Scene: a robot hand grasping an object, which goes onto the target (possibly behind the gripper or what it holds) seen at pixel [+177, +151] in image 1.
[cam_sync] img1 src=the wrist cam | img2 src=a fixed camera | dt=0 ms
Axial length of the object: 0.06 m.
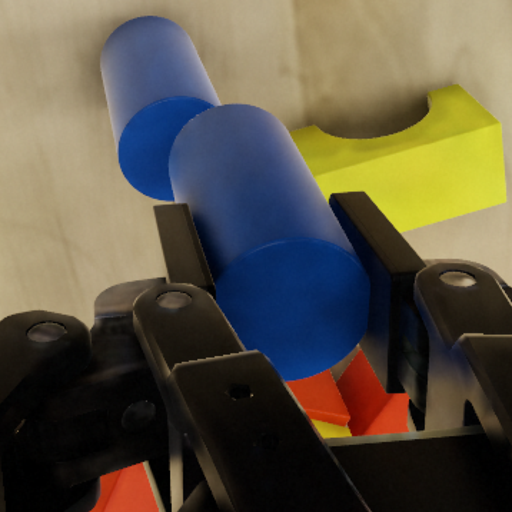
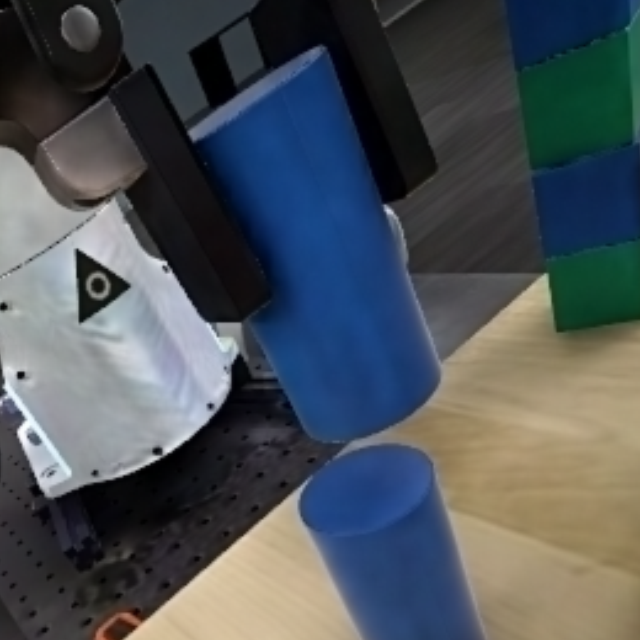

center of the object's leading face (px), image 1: (231, 161)
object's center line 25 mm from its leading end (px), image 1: (251, 214)
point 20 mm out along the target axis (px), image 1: (190, 192)
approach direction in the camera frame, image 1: [-0.13, -0.45, 0.89]
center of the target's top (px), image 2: (362, 486)
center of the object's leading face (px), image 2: (369, 398)
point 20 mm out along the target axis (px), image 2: (332, 411)
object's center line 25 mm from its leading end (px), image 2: (322, 291)
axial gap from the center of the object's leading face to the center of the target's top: 14.7 mm
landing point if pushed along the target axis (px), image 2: (388, 452)
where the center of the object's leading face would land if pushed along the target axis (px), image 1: (219, 132)

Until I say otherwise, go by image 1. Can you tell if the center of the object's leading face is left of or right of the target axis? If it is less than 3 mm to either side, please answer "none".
right

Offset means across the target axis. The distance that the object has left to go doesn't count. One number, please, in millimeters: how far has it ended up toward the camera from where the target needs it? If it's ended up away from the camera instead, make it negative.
+0.8 mm

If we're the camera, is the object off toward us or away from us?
toward us

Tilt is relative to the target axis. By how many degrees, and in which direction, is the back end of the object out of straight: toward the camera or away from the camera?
3.7°, toward the camera

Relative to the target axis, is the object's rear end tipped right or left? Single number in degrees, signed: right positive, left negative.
-1.4

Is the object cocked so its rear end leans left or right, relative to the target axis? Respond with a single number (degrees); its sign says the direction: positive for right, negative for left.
-1.4

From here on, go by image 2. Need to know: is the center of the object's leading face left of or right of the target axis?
right

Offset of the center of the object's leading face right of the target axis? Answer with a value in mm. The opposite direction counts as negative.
7.6
